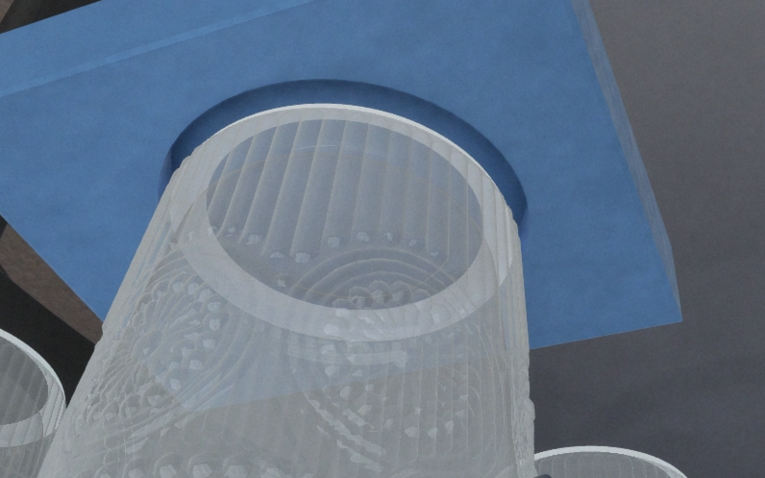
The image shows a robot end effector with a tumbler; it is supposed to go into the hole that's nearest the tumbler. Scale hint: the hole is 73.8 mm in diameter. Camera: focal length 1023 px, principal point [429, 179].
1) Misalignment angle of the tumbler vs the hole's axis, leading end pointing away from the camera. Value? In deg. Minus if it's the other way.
-1
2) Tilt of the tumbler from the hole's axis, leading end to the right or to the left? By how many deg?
1 degree right
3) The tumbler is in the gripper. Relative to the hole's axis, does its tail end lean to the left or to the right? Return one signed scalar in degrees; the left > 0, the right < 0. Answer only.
+1
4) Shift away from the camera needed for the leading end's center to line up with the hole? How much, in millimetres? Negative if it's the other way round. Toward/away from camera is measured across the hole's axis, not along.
+3.4
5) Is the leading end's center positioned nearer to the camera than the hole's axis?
Yes
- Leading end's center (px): [344, 223]
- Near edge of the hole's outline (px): [366, 82]
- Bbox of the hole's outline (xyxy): [158, 79, 529, 337]
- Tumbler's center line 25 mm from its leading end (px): [326, 326]
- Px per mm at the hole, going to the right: 5.0
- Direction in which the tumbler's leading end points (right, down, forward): [0.07, -0.70, 0.71]
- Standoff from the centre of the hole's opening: 2.8 mm
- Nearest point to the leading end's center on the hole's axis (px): [342, 234]
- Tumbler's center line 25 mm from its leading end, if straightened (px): [328, 325]
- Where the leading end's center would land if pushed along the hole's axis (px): [346, 213]
